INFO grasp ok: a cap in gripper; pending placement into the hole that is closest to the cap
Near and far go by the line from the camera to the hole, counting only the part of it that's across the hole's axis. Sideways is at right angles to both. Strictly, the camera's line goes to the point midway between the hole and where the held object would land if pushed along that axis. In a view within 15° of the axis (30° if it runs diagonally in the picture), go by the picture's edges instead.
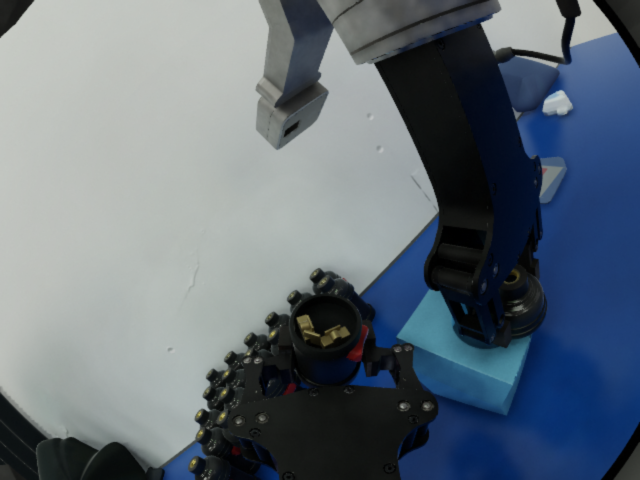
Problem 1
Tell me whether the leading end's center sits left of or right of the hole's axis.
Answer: right
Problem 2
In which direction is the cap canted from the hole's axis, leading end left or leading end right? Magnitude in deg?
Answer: right, 14.0°
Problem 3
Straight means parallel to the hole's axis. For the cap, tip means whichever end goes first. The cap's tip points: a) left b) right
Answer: b
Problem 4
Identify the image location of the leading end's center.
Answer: (514, 310)
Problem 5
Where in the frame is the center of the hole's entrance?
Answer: (485, 319)
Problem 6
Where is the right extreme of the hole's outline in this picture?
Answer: (518, 326)
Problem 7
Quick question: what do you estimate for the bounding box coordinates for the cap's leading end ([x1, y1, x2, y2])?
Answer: [482, 284, 547, 340]
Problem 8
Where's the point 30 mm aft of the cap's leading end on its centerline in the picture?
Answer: (510, 277)
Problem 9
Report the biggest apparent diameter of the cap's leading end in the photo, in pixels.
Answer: 65 px
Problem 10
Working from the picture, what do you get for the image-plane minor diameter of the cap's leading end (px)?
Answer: 54 px
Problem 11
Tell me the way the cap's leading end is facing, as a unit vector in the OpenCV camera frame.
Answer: [0.51, 0.74, 0.44]
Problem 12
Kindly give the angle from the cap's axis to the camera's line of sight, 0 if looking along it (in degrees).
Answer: 36.7°
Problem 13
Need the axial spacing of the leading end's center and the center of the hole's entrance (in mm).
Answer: 5 mm
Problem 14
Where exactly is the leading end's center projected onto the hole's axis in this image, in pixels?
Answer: (486, 313)
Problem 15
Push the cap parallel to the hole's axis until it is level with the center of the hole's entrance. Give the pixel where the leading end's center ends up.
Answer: (513, 316)
